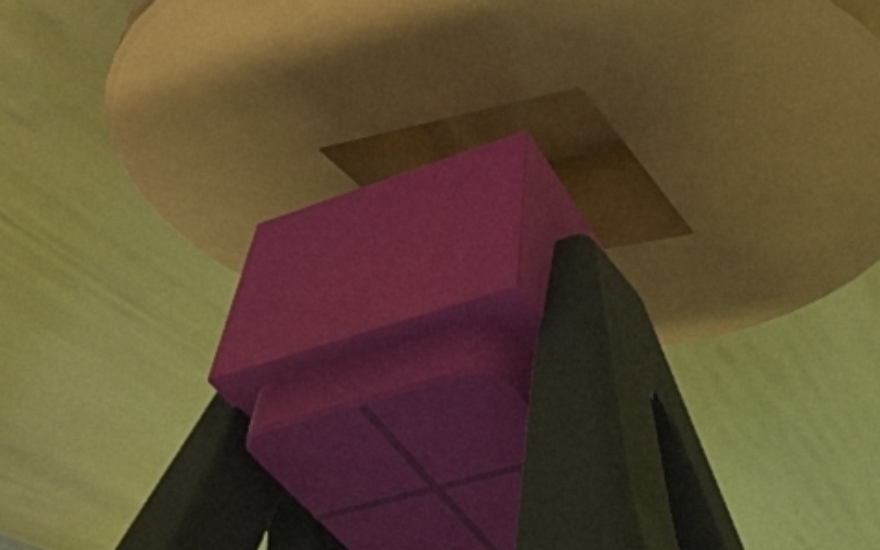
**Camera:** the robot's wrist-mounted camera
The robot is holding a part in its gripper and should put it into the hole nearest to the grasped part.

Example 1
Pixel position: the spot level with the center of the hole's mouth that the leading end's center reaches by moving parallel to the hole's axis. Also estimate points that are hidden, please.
[471, 178]

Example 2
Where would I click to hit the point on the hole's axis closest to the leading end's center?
[504, 291]

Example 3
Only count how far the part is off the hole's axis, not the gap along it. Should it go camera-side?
No.

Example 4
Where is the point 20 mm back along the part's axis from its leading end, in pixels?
[441, 444]

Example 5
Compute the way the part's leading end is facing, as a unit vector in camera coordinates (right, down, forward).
[0.05, -0.57, 0.82]

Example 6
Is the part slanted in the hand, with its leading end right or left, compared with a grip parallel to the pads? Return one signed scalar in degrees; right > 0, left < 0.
0

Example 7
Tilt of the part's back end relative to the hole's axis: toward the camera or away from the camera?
Toward

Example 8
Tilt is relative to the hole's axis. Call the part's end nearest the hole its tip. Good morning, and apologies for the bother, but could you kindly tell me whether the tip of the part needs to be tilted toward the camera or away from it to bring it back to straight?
Toward

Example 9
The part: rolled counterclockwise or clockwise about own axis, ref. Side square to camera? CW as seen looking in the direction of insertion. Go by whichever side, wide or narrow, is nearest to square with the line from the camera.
Counterclockwise

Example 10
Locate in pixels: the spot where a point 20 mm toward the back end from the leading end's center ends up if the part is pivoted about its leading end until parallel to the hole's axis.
[439, 470]

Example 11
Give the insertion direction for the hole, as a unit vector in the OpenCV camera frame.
[0.07, -0.77, 0.64]

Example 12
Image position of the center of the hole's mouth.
[512, 192]

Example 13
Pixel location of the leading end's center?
[460, 278]

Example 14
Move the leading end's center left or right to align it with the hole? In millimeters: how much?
Right, 4.8 mm

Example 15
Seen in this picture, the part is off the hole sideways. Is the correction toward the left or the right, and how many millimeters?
Toward the right, 4.8 mm

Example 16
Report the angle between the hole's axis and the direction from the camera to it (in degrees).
60°
